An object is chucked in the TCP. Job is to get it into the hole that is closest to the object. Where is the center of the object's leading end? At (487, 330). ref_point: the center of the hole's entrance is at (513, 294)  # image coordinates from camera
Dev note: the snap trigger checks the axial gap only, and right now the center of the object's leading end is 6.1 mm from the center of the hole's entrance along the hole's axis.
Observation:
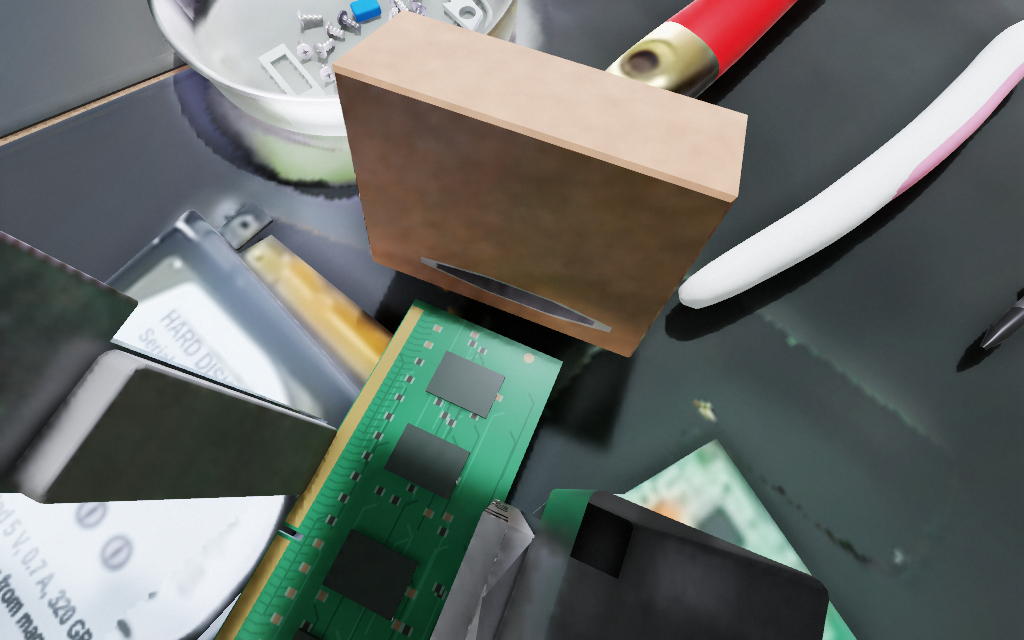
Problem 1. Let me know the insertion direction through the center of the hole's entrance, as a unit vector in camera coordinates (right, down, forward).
[0.35, -0.75, 0.56]
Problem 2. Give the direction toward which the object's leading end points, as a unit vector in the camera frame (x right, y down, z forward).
[0.41, -0.84, 0.37]
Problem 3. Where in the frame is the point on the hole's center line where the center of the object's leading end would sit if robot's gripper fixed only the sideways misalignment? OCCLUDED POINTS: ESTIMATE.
(501, 319)
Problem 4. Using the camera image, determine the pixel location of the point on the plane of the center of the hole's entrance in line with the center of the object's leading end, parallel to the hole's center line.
(499, 305)
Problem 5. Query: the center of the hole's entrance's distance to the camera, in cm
8.3 cm
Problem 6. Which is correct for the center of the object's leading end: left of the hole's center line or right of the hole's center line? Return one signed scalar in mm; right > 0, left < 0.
-1.3
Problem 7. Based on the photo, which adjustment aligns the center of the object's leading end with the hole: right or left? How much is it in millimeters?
Right, 1.3 mm
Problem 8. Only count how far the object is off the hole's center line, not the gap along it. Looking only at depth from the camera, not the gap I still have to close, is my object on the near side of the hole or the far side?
It's on the far side.
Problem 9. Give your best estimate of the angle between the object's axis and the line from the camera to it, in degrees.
71 degrees
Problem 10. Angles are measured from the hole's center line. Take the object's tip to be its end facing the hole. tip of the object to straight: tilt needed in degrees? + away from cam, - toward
+12°
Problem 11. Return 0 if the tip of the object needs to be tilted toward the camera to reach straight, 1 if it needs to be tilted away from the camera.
1
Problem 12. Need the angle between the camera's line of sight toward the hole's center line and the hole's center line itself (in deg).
53 degrees
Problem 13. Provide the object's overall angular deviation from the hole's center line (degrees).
12 degrees
